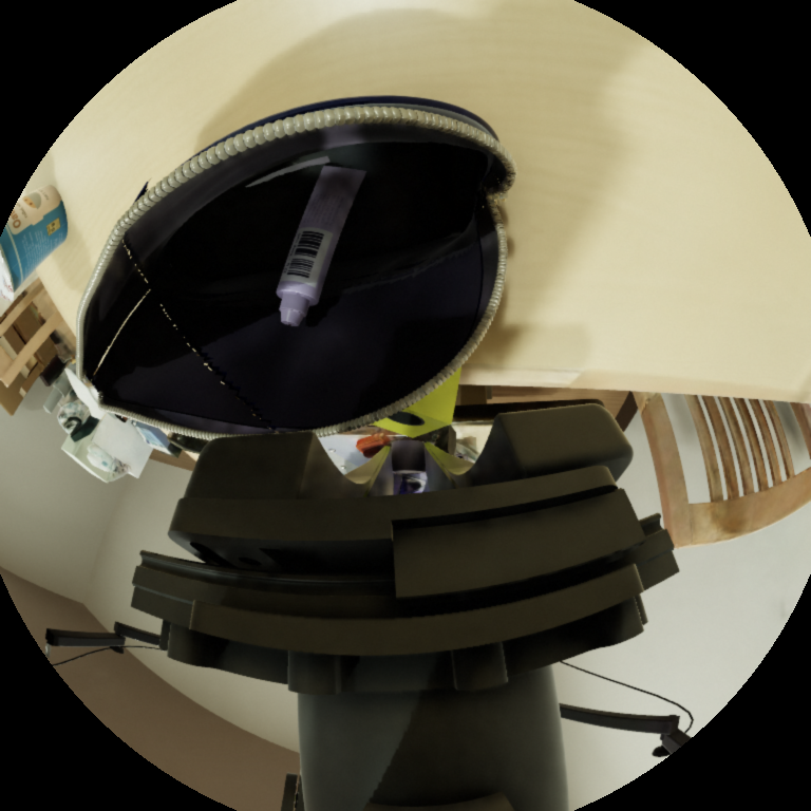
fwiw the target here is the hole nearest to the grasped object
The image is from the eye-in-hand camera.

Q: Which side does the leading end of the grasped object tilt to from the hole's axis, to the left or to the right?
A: Left

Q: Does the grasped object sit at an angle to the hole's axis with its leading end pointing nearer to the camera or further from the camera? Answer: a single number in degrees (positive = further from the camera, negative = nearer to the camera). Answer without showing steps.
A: 0

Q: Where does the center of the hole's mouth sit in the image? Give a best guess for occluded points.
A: [404, 418]

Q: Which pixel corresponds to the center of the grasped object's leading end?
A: [408, 443]

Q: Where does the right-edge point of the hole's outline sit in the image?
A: [421, 422]

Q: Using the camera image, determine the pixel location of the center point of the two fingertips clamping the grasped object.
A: [405, 450]

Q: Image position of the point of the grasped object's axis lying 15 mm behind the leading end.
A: [408, 472]

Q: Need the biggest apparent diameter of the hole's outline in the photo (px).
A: 36 px

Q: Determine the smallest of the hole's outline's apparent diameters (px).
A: 11 px

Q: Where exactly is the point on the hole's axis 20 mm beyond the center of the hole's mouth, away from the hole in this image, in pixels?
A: [395, 455]

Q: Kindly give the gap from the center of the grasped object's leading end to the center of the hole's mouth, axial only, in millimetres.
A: 11.7 mm

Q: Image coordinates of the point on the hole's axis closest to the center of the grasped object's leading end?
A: [399, 439]

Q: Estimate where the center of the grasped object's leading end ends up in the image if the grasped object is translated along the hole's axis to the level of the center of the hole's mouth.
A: [413, 422]

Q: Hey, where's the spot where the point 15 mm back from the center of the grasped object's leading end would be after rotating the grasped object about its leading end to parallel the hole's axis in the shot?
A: [402, 471]
